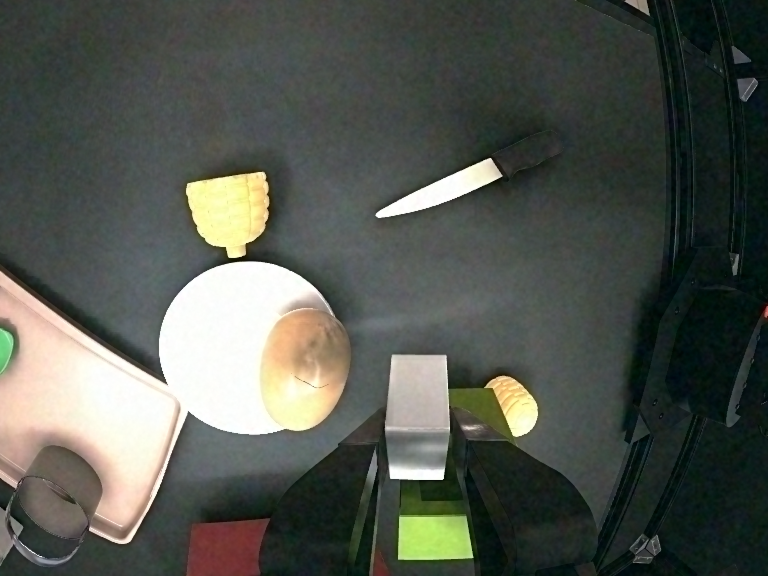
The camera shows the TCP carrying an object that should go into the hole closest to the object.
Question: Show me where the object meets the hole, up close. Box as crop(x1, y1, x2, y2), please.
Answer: crop(310, 330, 520, 540)
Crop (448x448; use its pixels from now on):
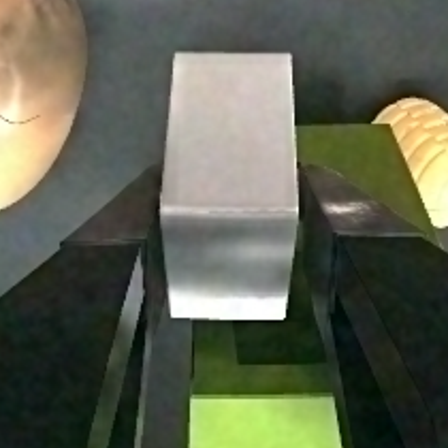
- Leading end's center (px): [230, 242]
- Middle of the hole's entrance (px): [290, 303]
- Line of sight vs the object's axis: 32 degrees
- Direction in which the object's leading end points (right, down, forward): [0.06, 0.82, 0.57]
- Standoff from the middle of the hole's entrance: 16 mm
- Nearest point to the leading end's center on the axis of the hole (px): [296, 240]
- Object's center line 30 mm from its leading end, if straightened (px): [235, 107]
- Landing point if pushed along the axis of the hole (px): [227, 305]
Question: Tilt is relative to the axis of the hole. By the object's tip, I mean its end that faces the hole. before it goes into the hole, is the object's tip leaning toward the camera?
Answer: no
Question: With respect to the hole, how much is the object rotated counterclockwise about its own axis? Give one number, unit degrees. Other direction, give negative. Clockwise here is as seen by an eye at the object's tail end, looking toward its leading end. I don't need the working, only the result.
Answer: -2
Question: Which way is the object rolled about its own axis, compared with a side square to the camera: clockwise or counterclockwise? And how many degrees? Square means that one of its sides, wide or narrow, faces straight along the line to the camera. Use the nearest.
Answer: Clockwise, 1 degree
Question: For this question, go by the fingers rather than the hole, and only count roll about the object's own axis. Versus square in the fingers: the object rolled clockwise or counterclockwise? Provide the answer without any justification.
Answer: Clockwise
